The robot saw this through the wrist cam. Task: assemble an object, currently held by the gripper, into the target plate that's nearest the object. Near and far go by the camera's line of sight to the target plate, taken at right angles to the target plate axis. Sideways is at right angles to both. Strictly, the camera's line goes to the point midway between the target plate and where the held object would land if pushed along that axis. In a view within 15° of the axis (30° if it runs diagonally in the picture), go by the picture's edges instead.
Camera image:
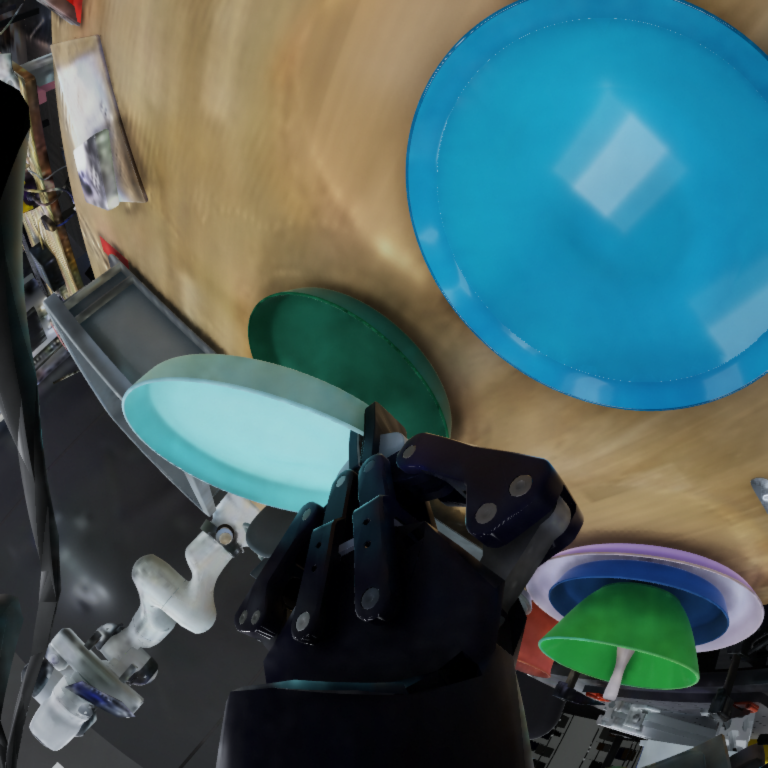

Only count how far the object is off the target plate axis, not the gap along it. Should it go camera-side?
No.
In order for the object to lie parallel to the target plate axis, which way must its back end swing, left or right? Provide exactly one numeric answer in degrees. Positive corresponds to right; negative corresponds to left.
-24
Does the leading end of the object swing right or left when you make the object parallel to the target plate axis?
right
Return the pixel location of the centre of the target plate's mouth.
(337, 399)
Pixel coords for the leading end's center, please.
(274, 437)
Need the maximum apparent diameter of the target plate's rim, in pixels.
241 px
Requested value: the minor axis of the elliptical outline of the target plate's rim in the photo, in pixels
119 px
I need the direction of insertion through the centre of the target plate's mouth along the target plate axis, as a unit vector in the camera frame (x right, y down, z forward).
[0.53, -0.64, 0.56]
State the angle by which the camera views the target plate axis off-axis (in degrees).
62 degrees
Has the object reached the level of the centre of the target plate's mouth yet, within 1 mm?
no
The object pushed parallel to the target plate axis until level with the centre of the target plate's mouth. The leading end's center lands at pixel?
(333, 373)
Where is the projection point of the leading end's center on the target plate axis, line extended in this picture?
(283, 461)
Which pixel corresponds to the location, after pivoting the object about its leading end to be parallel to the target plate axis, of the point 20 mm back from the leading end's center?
(253, 460)
